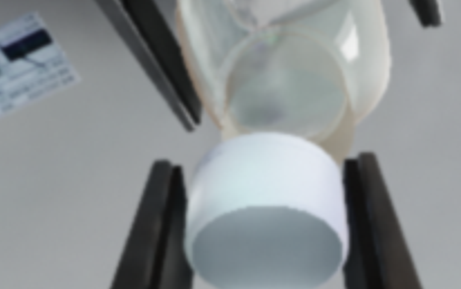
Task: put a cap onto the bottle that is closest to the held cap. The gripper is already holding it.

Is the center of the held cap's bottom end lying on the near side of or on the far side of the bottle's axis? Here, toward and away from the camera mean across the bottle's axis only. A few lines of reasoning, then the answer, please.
Leading end at [266, 190], bottle at [288, 132]
Gap along the axis ≈ 9.4 mm
Pushed straight on, it lands at [266, 170]
Its miss has a component of 37.8 px to the far side
Scale that way ≈ 3.48 px/mm
Offset = 37.8 / 3.48 = 10.9 mm
Answer: far side
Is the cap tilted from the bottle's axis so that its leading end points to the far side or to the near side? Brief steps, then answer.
Leading end at [266, 190]
20 mm back along its center line: [267, 254]
If it were straight, that would be at [267, 240]
The difference has a component of 15.6 px to the far side
At about 3.51 px/mm, that's 15.6 / 3.51 = 4.4 mm
Its rear end leans asin(4.4 / 20) = 13° that way, so its leading end points to the near side
Answer: near side
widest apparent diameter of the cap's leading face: 152 px
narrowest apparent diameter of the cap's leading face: 106 px
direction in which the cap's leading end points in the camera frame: [-0.02, -0.78, 0.63]
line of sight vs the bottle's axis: 28 deg
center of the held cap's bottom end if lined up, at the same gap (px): [290, 151]
